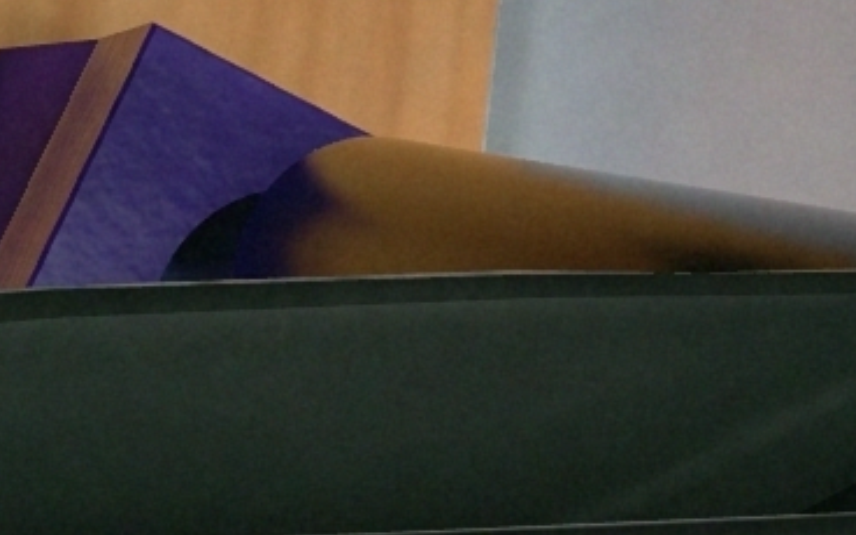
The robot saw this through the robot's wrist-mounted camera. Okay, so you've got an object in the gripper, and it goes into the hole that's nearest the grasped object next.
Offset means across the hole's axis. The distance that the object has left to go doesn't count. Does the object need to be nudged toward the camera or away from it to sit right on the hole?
Toward it

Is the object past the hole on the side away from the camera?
Yes

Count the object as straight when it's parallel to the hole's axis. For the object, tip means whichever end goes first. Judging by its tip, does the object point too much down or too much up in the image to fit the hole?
up

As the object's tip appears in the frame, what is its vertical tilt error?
Tip tilted up

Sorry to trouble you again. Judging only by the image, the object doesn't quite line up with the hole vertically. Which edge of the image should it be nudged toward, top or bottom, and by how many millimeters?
Bottom, 9.1 mm
